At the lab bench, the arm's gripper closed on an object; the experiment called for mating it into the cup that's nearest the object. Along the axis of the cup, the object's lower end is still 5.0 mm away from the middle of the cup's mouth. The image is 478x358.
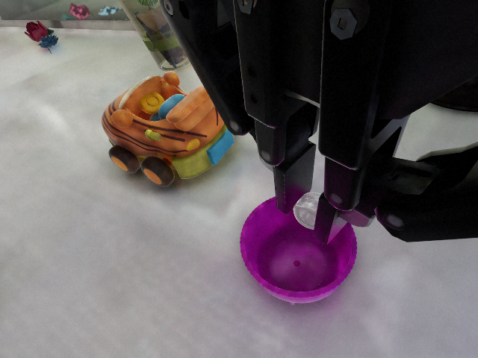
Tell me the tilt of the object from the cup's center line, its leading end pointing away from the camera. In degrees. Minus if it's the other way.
3
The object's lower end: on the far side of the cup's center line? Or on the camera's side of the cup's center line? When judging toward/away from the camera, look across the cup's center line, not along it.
far side
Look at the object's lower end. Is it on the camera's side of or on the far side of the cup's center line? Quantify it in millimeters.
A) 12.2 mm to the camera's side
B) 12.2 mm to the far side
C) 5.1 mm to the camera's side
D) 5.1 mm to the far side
B
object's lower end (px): (313,212)
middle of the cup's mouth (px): (295,237)
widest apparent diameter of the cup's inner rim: 109 px
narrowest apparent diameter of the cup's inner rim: 95 px
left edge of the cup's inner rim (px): (244,234)
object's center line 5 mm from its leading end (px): (314,207)
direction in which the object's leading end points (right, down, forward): [0.15, 0.61, 0.77]
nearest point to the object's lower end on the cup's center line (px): (295,232)
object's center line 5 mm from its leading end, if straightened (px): (314,207)
